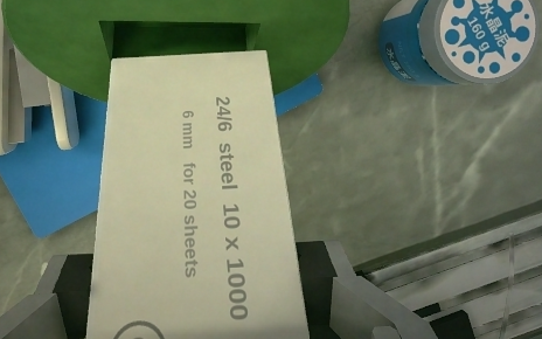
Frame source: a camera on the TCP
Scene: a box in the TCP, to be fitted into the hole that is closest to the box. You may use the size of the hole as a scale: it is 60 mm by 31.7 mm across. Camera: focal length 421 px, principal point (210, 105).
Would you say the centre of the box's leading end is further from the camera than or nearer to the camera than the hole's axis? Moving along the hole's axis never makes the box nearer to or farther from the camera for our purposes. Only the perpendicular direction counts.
Further
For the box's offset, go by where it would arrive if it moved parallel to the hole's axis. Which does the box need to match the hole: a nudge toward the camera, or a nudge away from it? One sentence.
It needs a nudge toward the camera.
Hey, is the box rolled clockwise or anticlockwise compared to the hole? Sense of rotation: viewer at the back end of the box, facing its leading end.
Anticlockwise
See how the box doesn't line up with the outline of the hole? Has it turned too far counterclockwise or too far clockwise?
counterclockwise
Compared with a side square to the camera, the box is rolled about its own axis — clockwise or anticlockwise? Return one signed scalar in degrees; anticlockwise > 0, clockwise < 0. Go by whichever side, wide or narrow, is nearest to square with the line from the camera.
2.7
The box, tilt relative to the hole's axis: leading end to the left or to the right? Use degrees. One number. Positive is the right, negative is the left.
-0.8
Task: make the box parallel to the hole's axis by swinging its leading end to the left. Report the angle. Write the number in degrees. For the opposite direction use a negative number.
-0.8
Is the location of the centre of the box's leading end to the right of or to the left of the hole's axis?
Right
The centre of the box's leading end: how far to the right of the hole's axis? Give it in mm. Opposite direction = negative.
4.4
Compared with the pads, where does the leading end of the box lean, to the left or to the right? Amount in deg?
0.0°
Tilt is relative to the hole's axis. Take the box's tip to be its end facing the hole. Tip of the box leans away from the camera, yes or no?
Yes
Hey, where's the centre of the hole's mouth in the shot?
(180, 45)
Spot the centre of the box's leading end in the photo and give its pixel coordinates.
(191, 76)
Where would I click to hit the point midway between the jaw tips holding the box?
(197, 260)
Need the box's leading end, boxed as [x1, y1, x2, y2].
[111, 49, 266, 100]
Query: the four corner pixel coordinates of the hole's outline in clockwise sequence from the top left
(98, 20), (260, 23), (248, 66), (111, 65)
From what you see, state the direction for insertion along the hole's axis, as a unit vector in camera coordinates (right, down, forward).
[-0.03, -0.90, 0.43]
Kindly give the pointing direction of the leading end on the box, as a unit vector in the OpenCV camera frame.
[-0.05, -0.85, 0.52]
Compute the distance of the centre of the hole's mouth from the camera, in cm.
17.2 cm
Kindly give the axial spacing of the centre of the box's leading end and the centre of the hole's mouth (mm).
10.6 mm
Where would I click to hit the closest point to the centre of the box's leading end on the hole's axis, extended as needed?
(180, 68)
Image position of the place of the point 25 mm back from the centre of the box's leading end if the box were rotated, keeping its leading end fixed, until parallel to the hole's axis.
(192, 133)
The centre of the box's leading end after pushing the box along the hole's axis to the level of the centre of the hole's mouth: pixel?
(191, 54)
